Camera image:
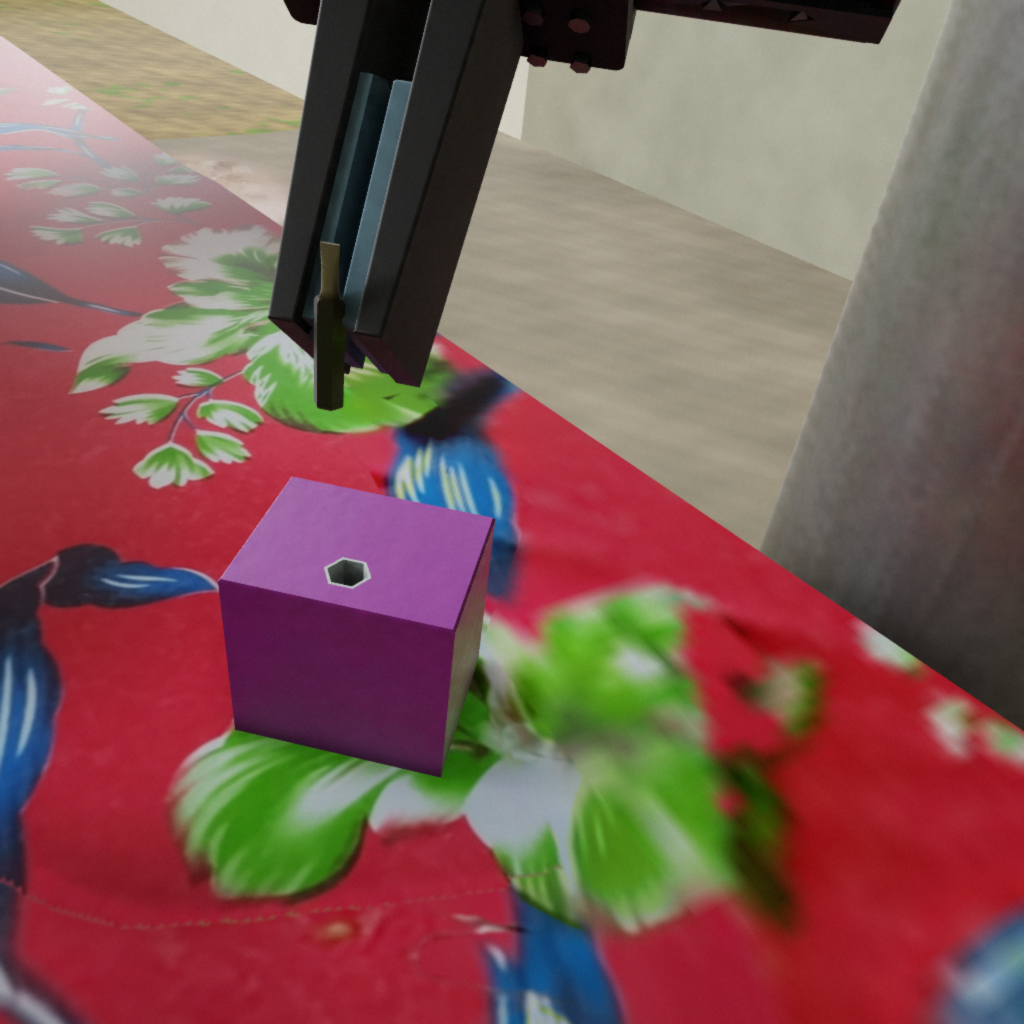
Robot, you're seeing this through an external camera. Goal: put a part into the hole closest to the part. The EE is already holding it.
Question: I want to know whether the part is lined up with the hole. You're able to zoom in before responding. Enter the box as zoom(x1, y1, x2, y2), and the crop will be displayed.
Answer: zoom(50, 140, 620, 710)
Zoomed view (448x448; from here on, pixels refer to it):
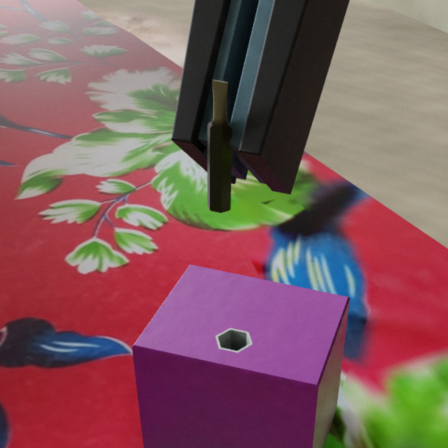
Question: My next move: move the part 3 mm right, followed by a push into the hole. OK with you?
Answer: No. Tilt the part's top 4.5 degrees towards the camera, pivoting on its lower end. Then make that move, and slide it straight in.
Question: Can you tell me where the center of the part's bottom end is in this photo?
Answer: [218, 208]
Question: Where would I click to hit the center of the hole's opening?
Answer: [233, 340]
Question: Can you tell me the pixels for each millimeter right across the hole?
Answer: 4.5
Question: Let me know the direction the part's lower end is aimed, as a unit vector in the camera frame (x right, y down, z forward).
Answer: [-0.12, 0.84, 0.53]
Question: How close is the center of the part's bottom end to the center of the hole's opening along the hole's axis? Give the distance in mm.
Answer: 34 mm
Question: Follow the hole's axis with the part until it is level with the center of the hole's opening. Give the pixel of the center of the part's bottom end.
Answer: [220, 340]
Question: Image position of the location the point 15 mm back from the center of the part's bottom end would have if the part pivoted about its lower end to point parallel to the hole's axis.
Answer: [217, 137]
